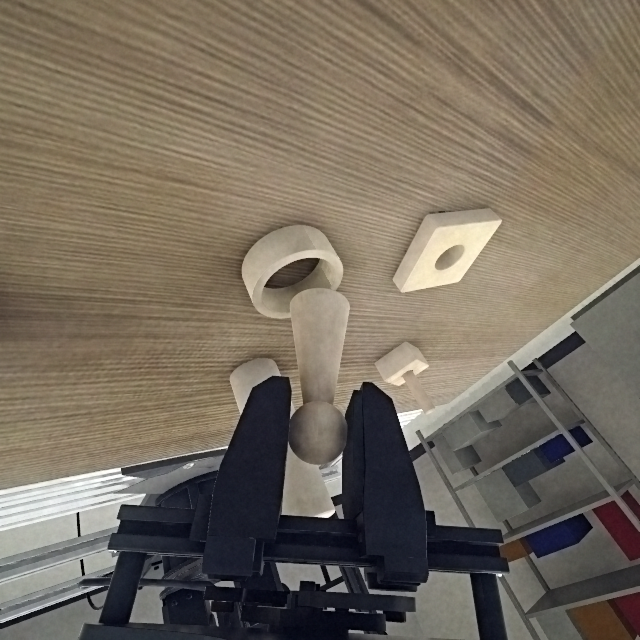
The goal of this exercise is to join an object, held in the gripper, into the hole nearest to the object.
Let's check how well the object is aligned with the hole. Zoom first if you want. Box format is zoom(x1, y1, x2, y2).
zoom(140, 220, 500, 580)
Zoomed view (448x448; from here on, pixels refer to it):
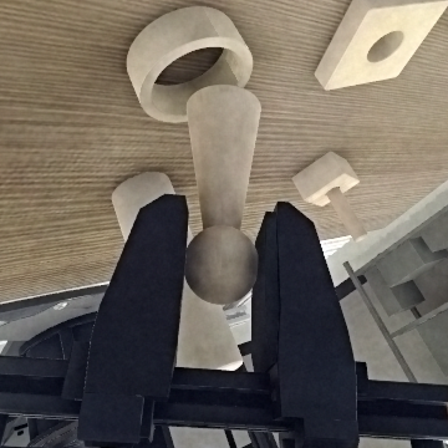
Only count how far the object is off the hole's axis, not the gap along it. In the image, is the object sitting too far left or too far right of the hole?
Right
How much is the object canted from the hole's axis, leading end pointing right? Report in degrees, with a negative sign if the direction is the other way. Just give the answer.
+22
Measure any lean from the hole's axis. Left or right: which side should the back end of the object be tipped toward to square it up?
Right
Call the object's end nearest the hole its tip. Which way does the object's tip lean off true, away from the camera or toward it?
Away
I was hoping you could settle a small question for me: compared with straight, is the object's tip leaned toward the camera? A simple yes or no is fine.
No
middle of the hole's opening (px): (198, 84)
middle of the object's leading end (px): (223, 108)
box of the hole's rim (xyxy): [152, 47, 242, 115]
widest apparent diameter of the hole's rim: 97 px
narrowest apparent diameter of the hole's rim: 58 px
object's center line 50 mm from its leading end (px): (221, 256)
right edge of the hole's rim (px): (241, 61)
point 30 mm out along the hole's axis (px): (234, 154)
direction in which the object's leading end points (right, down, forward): [0.01, -0.80, 0.60]
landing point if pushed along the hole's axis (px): (208, 79)
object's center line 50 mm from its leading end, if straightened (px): (295, 245)
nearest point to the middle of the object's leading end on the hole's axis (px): (213, 112)
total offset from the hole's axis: 3.7 mm
